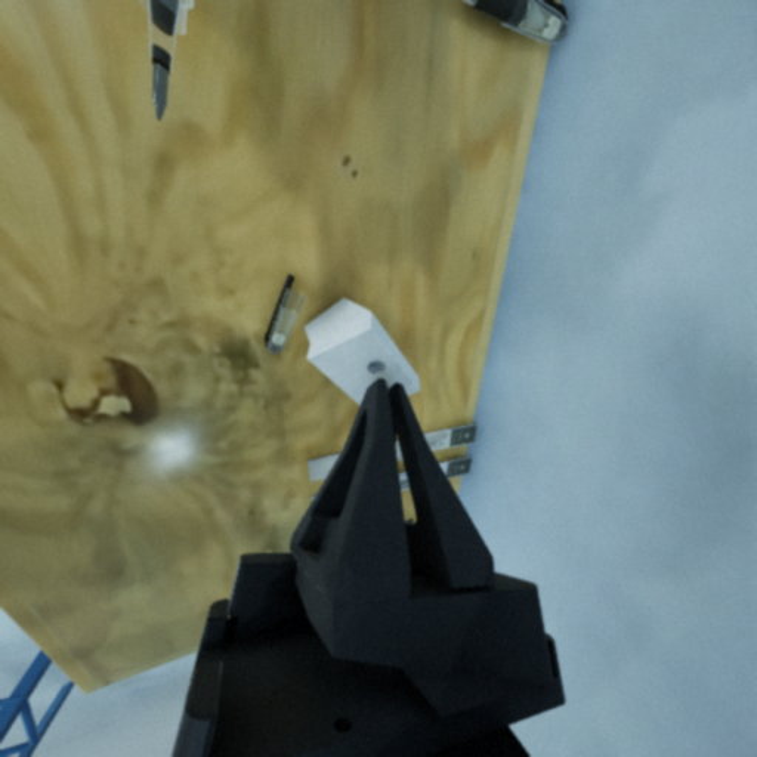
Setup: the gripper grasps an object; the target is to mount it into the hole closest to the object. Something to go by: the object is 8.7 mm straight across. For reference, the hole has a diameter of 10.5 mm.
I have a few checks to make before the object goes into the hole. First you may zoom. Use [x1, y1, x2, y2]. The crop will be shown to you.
[290, 280, 440, 430]
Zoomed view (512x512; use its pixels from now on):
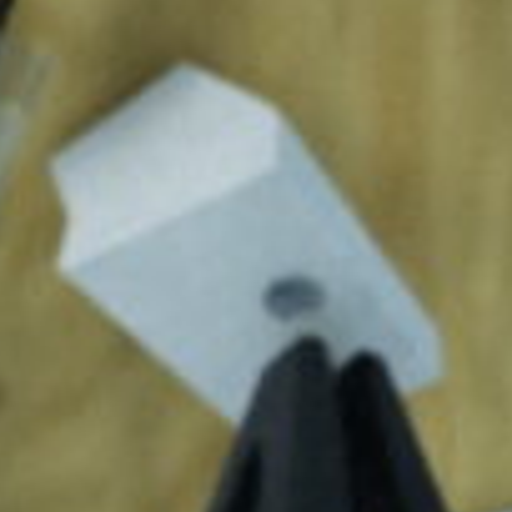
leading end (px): (309, 334)
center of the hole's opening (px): (295, 300)
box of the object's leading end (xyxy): [280, 310, 337, 356]
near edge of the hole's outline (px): (295, 277)
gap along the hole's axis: 7 mm
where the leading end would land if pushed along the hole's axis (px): (308, 299)
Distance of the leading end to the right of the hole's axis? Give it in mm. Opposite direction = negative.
2
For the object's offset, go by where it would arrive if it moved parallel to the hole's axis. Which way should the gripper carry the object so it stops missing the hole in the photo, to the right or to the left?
It should carry it to the left.
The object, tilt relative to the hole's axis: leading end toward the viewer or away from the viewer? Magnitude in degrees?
Unclear from this view: somewhere between 9° away and 39° away. A closer look or another angle would help.
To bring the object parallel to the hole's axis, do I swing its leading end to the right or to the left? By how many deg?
Hard to tell from this view: somewhere between 10° left and 20° right. I'd look again from closer, or from another side.
